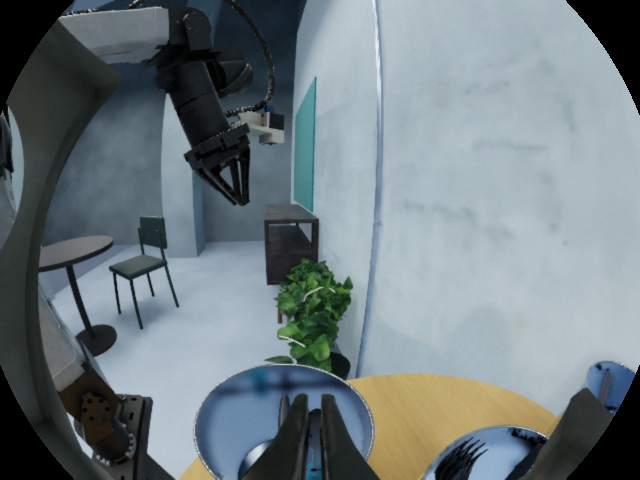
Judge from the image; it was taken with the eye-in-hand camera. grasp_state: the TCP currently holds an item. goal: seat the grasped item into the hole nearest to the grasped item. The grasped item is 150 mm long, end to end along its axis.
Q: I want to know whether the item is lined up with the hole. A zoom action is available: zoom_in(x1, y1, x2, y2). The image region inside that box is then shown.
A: zoom_in(260, 380, 360, 480)
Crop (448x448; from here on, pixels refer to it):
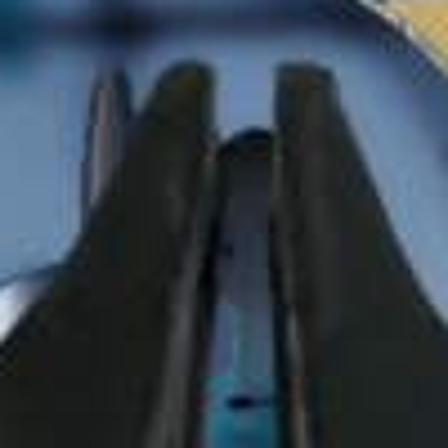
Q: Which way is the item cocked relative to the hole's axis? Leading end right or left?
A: Right
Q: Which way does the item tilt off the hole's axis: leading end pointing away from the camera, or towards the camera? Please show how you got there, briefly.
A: Leading end at [267, 392]
50 mm back along its center line: [265, 347]
If it were straight, that would be at [287, 240]
The difference has a component of 88.1 px towards the camera
At about 3.73 px/mm, that's 88.1 / 3.73 = 23.6 mm
Its rear end leans asin(23.6 / 50) = 28° that way, so its leading end points away from the camera
Final answer: Away
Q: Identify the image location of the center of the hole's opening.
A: [256, 398]
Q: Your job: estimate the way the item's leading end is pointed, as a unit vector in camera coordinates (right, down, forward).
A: [0.00, 0.91, 0.42]
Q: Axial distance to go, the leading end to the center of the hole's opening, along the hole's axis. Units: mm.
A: 1.9 mm
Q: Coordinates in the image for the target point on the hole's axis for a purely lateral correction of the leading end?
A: [256, 393]
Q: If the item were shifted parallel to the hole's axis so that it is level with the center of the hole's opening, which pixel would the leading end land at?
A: [266, 397]
